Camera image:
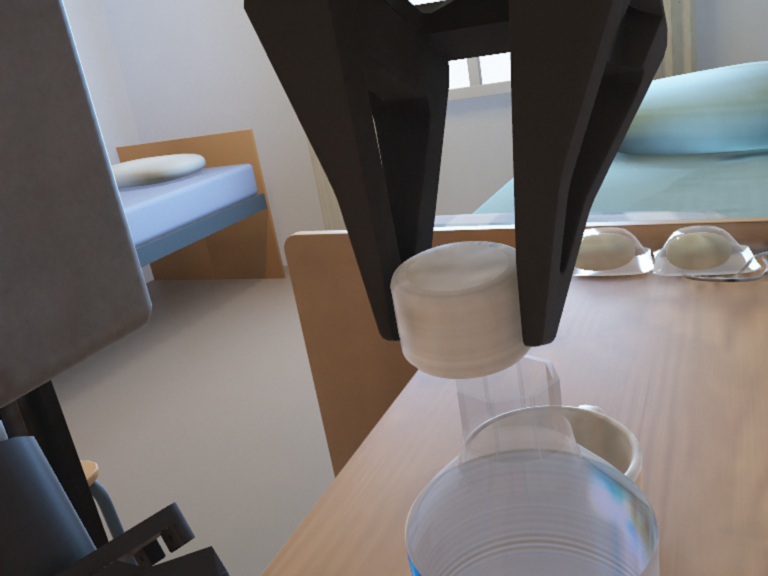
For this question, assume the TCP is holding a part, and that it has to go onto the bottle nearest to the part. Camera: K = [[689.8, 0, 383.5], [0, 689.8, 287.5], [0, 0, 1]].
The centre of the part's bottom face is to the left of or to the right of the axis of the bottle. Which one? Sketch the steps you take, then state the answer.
Bottom at (469, 345), bottle at (505, 376)
Gap along the axis ≈ 9.6 mm
Pushed straight on, it lands at (475, 384)
Its miss has a component of 30.9 px left
Scale that way ≈ 4.5 px/mm
Offset = 30.9 / 4.5 = 6.9 mm
Final answer: Left
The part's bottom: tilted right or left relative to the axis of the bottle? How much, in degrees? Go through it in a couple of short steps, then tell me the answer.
Bottom at (469, 345)
10 mm back along its center line: (463, 305)
If it were straight, that would be at (463, 303)
The difference has a component of 0.7 px left
At about 4.71 px/mm, that's 0.7 / 4.71 = 0.1 mm
Its rear end leans asin(0.1 / 10) = 1° that way, so its bottom points right
Final answer: 1 degree right
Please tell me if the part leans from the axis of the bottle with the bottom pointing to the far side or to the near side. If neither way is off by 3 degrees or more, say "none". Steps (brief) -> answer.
Bottom at (469, 345)
10 mm back along its center line: (463, 305)
If it were straight, that would be at (463, 303)
The difference has a component of 2.1 px to the near side
At about 1.68 px/mm, that's 2.1 / 1.68 = 1.2 mm
Its rear end leans asin(1.2 / 10) = 7° that way, so its bottom points to the far side
Final answer: Far side
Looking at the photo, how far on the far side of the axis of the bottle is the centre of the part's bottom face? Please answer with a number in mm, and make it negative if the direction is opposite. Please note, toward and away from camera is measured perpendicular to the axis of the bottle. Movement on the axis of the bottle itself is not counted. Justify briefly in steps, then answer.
Bottom at (469, 345), bottle at (505, 376)
Gap along the axis ≈ 9.6 mm
Pushed straight on, it lands at (475, 384)
Its miss has a component of 5.0 px to the near side
Scale that way ≈ 2.07 px/mm
Offset = 5.0 / 2.07 = 2.4 mm
Final answer: -2.4
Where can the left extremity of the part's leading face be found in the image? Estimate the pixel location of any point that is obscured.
(408, 353)
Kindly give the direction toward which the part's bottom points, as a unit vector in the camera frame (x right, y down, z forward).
[0.19, 0.88, 0.43]
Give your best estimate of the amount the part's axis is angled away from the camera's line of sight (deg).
59
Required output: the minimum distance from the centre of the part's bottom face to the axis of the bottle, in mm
7.3
